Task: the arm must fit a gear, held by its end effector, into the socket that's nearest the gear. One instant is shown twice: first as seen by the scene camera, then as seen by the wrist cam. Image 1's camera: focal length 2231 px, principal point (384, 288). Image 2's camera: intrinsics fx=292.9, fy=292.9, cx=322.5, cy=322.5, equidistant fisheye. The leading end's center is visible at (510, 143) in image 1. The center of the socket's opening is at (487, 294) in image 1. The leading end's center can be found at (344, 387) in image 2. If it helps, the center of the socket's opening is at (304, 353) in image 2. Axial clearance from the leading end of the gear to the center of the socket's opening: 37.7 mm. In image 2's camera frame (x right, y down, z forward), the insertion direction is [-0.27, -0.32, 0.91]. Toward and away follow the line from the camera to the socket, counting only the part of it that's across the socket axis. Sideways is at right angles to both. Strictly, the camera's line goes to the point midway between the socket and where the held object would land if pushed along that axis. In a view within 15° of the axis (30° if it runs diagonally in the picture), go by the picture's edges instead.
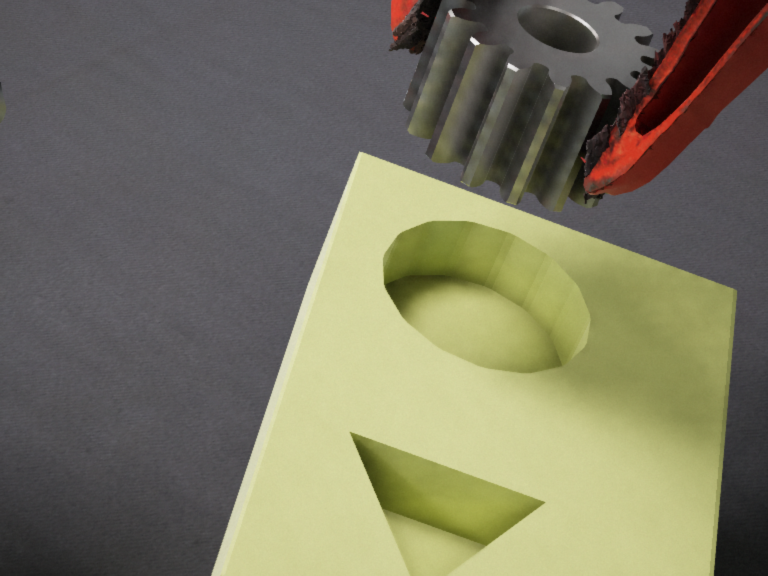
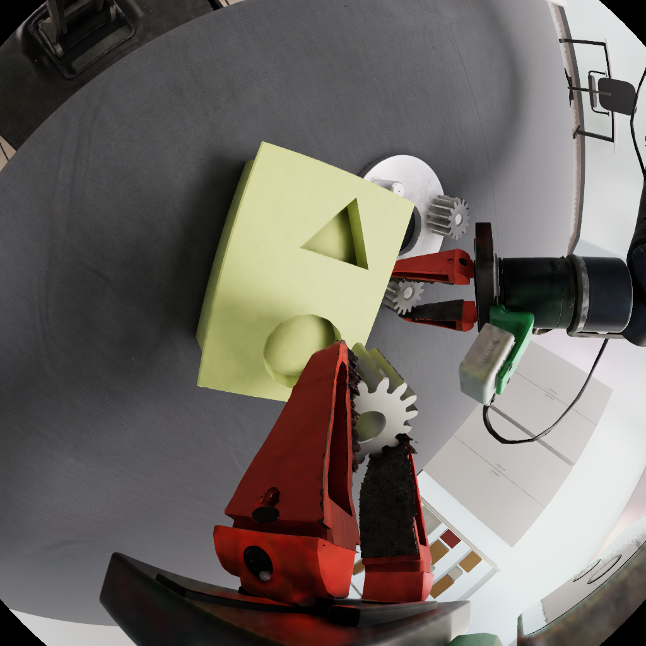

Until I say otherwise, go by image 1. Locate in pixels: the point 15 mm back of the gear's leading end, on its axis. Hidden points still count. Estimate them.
(538, 75)
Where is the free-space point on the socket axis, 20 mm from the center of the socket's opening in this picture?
(521, 218)
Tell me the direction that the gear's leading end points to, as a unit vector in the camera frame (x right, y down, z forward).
[-0.31, 0.77, 0.55]
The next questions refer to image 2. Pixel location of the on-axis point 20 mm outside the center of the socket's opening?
(313, 371)
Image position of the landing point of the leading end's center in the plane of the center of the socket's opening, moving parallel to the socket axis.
(320, 350)
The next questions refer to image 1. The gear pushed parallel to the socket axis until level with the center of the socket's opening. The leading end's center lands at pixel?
(445, 290)
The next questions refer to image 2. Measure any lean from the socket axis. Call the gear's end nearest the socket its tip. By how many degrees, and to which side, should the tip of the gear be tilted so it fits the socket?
3° to the left
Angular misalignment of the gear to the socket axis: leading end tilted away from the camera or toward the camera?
Toward
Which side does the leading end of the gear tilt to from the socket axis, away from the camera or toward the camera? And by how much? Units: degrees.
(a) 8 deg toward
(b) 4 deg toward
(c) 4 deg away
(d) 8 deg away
b
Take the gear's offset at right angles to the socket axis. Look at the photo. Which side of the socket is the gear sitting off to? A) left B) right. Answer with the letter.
B
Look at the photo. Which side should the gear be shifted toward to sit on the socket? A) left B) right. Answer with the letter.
A
